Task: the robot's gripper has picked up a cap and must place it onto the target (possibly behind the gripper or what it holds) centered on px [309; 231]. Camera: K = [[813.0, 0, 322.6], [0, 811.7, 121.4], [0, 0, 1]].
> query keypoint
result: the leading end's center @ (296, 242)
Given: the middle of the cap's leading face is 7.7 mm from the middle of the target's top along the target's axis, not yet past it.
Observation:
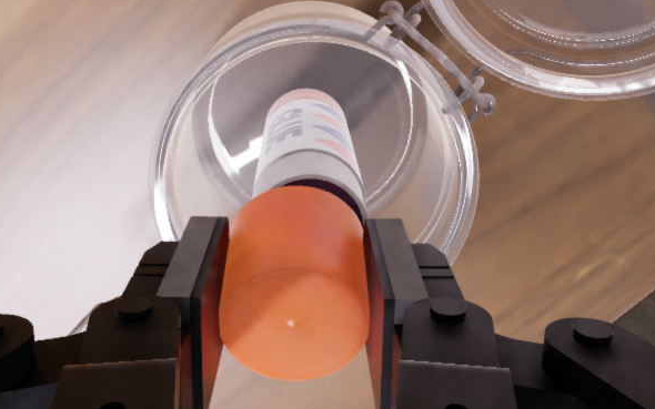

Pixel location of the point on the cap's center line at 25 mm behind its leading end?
(294, 328)
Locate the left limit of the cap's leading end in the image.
(228, 243)
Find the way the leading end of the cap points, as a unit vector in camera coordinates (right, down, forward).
[-0.01, -0.46, 0.89]
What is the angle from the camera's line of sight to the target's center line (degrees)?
20°
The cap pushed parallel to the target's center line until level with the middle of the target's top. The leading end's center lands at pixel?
(296, 229)
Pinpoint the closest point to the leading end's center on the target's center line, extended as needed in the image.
(310, 245)
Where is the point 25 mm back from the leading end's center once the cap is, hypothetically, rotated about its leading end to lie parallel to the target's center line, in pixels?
(296, 295)
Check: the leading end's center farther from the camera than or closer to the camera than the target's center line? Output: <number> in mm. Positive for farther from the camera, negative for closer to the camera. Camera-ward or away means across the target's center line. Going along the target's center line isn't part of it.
-0.5
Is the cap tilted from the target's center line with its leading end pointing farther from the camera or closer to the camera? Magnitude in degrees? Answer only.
Closer, 15°
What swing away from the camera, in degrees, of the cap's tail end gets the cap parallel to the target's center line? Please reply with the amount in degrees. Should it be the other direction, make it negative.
-15
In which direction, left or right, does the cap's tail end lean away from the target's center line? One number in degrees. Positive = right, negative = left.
-1
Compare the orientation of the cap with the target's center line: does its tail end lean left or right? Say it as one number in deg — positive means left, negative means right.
1
